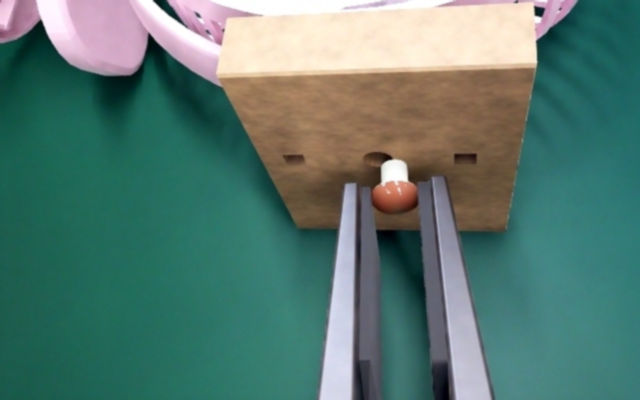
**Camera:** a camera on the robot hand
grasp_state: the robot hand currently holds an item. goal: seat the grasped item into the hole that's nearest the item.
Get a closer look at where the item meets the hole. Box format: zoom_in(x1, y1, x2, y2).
zoom_in(350, 140, 450, 240)
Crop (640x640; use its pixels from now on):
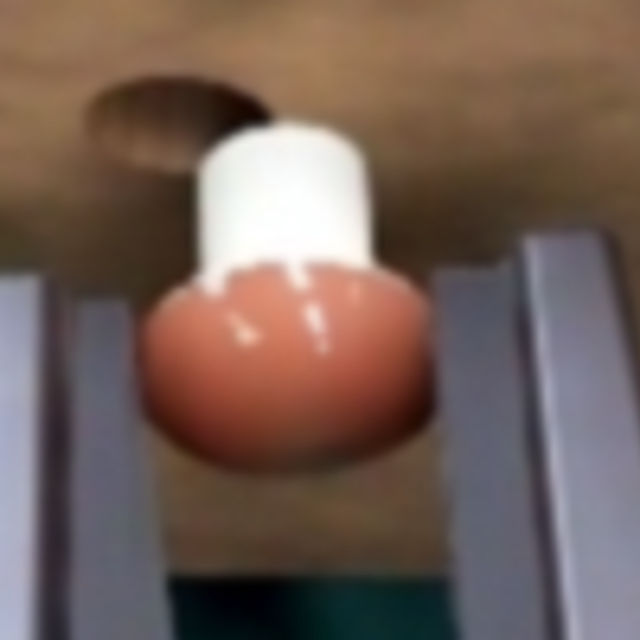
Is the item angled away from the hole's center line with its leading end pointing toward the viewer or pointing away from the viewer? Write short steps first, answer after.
If it were straight, the item would be seen about 62° from end-on
It's seen about 51° from end-on
Its back end leans 62 - 51 = 11° toward the viewer, so its leading end points away from the viewer
Answer: away
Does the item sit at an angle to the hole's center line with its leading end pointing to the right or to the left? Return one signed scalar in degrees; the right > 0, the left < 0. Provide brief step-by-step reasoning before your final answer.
Leading end at (282, 179)
10 mm back along its center line: (293, 379)
If it were straight, that would be at (270, 404)
The difference has a component of 20.4 px to the right
At about 25.81 px/mm, that's 20.4 / 25.81 = 0.8 mm
Its back end leans asin(0.8 / 10) = 5° that way, so its leading end points to the left
Answer: -5
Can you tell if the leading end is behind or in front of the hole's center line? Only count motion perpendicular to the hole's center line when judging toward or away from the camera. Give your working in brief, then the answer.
Leading end at (282, 179), hole at (178, 124)
Gap along the axis ≈ 0.9 mm
Pushed straight in, it lands at (283, 160)
Its miss has a component of 29.6 px away from the viewer
Scale that way ≈ 11.98 px/mm
Offset = 29.6 / 11.98 = 2.5 mm
Answer: behind
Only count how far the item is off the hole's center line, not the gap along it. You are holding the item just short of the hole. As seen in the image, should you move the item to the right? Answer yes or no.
No
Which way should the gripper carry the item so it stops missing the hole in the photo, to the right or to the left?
It should carry it to the left.
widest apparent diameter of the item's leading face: 167 px
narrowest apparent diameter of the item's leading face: 105 px
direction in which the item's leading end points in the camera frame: [0.03, -0.80, 0.59]
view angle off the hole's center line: 61°
